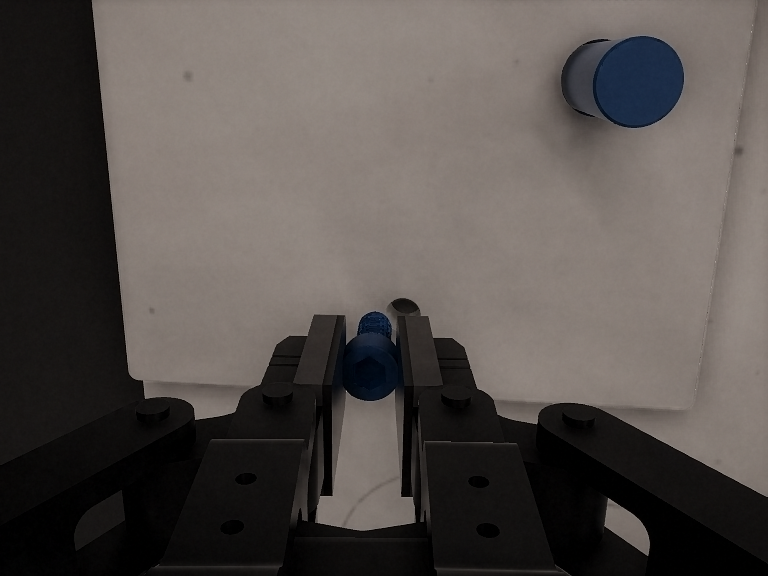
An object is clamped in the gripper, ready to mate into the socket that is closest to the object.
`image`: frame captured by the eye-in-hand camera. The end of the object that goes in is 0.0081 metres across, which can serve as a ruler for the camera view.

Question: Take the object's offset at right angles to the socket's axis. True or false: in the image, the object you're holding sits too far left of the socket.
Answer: True
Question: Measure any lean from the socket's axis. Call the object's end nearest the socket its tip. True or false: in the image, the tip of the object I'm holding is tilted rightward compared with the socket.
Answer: False
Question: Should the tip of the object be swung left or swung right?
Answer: It should be swung right.
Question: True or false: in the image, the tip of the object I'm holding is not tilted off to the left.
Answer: False
